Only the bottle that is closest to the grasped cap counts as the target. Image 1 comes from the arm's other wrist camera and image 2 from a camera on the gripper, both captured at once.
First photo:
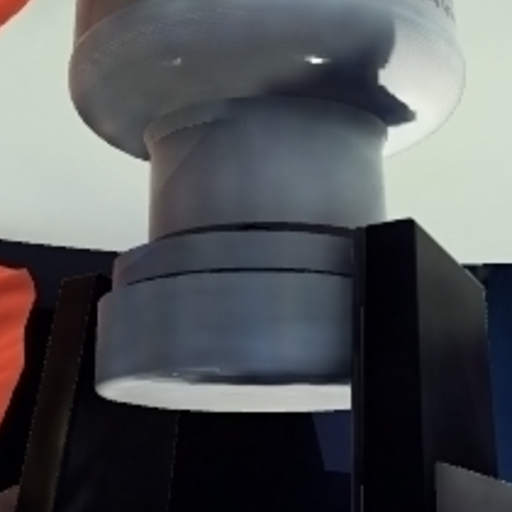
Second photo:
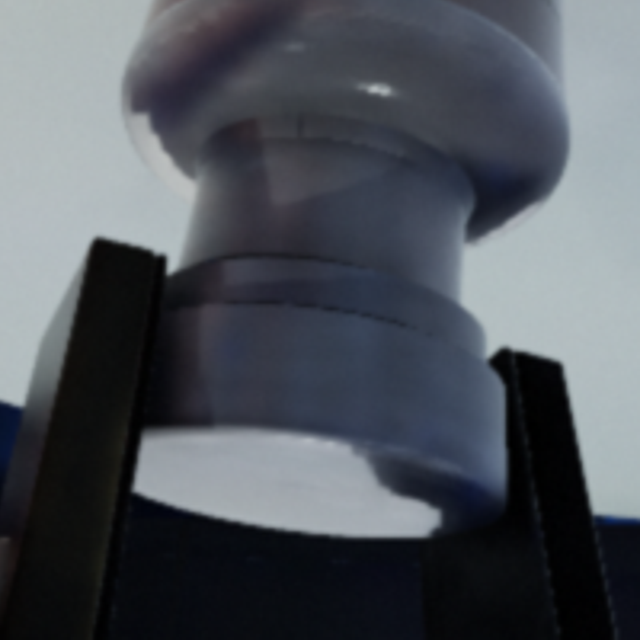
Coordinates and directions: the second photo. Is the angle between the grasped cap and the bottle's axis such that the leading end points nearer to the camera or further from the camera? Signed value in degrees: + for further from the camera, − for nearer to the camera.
1

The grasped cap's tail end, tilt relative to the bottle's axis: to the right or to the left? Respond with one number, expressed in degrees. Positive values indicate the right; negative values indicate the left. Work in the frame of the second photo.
2

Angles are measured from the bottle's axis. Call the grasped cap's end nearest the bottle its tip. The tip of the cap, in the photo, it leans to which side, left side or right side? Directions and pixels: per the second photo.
left

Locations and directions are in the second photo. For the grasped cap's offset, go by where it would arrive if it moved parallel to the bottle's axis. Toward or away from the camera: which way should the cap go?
Away from the camera

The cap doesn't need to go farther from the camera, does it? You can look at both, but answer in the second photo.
Yes, it does.
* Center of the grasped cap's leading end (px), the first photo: (253,267)
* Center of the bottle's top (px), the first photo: (267,250)
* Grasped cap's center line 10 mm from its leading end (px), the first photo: (255,348)
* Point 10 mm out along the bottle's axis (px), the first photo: (269,329)
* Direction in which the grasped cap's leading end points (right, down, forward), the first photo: [0.01, -0.89, 0.46]
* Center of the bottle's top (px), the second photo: (314,315)
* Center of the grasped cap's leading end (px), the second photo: (313,330)
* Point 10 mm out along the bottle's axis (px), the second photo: (300,410)
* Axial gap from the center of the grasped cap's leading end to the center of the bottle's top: 2.6 mm
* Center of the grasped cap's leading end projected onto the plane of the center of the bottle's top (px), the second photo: (317,307)
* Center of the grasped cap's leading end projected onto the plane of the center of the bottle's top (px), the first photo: (252,248)

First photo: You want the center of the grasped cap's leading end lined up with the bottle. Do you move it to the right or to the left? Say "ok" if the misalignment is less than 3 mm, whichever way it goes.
ok

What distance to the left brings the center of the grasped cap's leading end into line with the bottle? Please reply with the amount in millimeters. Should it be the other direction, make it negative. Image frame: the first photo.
-2.0
